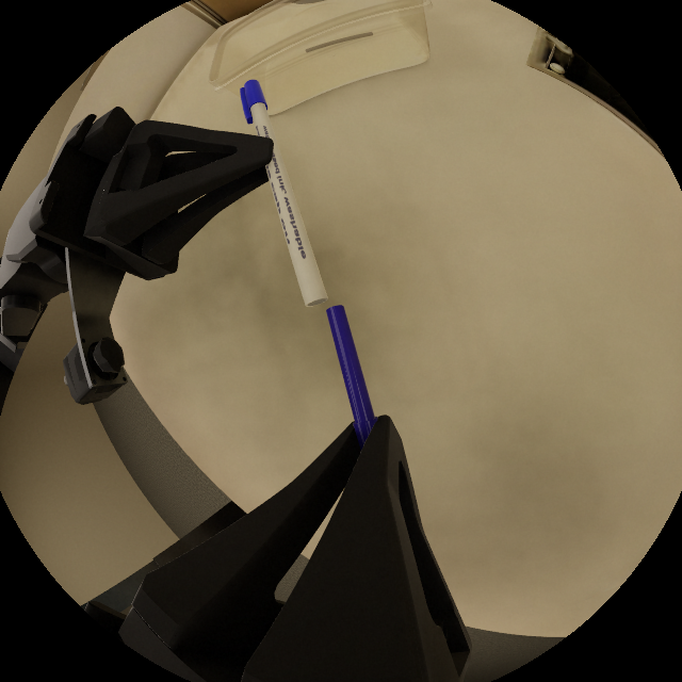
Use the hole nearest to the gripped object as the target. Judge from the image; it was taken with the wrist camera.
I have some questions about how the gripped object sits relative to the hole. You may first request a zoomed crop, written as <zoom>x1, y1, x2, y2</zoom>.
<zoom>260, 240, 410, 390</zoom>
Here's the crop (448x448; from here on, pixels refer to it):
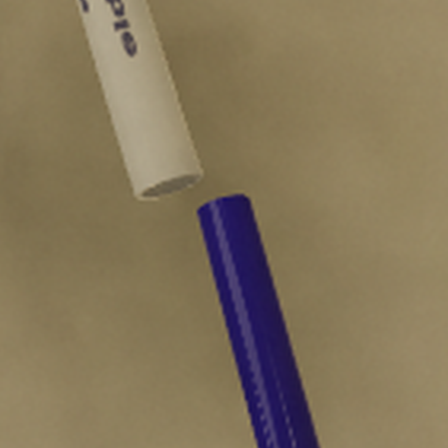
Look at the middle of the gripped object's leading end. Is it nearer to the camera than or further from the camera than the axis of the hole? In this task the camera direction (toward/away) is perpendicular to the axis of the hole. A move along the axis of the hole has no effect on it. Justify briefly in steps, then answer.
Leading end at (223, 205), hole at (169, 187)
Gap along the axis ≈ 4.9 mm
Pushed straight in, it lands at (209, 164)
Its miss has a component of 9.5 px nearer to the camera
Scale that way ≈ 1.95 px/mm
Offset = 9.5 / 1.95 = 4.9 mm
Answer: Nearer
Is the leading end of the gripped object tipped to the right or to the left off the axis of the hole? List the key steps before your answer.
Leading end at (223, 205)
20 mm back along its center line: (272, 384)
If it were straight, that would be at (281, 381)
The difference has a component of 10.1 px to the left
At about 9.49 px/mm, that's 10.1 / 9.49 = 1.1 mm
Its rear end leans asin(1.1 / 20) = 3° that way, so its leading end points to the right
Answer: Right
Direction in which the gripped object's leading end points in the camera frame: [-0.25, -0.95, 0.19]
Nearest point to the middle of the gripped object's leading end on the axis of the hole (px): (182, 226)
